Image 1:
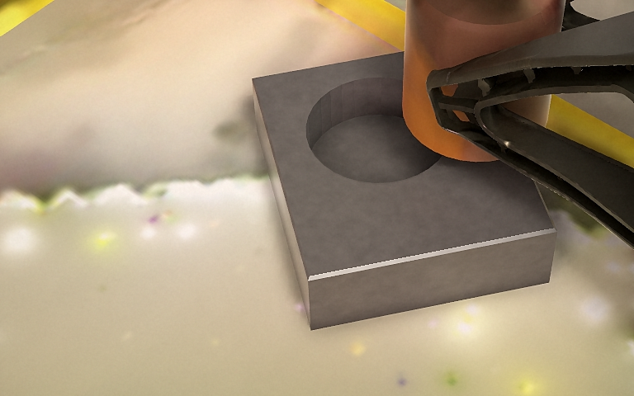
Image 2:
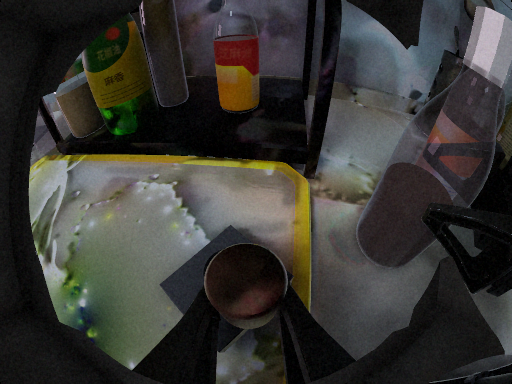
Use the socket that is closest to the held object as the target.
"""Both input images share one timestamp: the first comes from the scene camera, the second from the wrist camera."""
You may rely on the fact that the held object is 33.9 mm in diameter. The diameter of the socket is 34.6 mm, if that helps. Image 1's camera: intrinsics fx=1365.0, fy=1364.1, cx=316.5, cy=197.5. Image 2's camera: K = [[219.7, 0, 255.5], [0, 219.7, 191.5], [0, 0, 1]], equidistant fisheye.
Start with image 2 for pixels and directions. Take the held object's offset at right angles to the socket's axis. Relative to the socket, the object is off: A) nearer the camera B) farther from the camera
A
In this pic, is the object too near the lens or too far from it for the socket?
Too near
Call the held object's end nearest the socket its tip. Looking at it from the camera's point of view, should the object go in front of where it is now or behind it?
behind
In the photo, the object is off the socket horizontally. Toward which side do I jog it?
The left side
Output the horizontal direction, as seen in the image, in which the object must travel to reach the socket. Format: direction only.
left
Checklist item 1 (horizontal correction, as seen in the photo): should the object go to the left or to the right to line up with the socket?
Left
